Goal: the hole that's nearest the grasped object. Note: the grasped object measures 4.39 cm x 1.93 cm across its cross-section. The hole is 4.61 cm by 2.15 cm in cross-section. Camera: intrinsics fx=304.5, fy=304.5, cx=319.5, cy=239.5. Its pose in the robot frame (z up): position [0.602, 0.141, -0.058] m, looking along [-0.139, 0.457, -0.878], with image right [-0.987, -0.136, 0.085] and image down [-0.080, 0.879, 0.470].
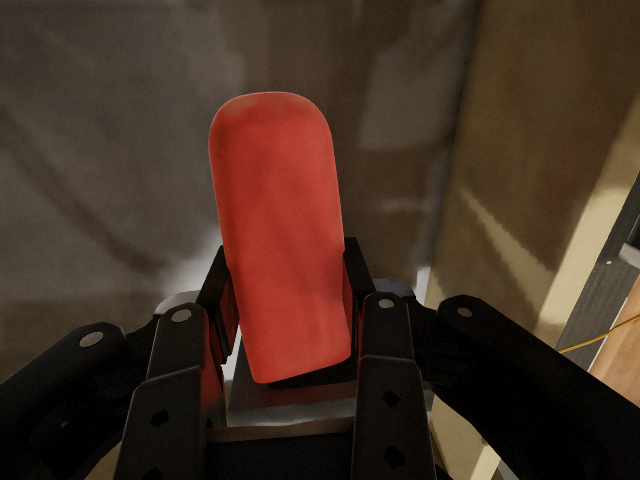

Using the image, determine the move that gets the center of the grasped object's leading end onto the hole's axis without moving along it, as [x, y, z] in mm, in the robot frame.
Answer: [-4.3, -0.8, 0.3]
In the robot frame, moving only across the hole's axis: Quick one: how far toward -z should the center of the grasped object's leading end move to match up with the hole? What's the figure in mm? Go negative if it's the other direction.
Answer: -0.3
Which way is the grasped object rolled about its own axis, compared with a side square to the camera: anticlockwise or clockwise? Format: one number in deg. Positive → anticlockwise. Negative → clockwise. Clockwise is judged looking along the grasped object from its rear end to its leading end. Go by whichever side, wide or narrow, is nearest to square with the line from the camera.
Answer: 6
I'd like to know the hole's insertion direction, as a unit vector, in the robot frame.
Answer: [-0.19, 0.98, 0.00]
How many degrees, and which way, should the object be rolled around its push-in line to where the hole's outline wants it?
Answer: 11° clockwise.
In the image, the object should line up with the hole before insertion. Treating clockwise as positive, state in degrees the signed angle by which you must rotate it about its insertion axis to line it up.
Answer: +11°
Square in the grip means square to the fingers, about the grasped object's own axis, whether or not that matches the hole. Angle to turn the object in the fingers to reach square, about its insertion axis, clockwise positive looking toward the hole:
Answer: +12°
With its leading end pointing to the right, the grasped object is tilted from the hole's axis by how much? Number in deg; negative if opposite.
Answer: 1
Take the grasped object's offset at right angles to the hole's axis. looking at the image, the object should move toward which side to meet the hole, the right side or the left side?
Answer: the right side
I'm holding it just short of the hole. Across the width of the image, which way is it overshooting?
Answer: To the left.
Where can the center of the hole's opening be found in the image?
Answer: [311, 365]
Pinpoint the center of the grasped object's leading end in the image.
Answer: [300, 356]
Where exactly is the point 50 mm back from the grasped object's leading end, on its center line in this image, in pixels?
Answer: [286, 261]
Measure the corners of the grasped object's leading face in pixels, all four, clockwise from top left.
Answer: [249, 353], [340, 328], [354, 359], [253, 389]
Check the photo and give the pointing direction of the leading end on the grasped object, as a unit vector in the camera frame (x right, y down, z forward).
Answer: [0.07, 0.88, 0.47]
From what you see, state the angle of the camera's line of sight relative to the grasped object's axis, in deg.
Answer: 41°
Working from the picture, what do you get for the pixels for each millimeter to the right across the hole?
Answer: 2.2
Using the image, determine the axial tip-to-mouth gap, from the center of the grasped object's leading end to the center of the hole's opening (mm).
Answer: 6.1 mm
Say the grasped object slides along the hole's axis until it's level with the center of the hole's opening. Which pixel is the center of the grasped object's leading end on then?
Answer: [301, 365]
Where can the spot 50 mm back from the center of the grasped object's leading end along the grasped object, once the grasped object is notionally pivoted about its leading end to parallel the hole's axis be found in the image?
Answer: [290, 261]
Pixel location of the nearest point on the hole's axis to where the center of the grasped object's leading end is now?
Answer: [310, 355]
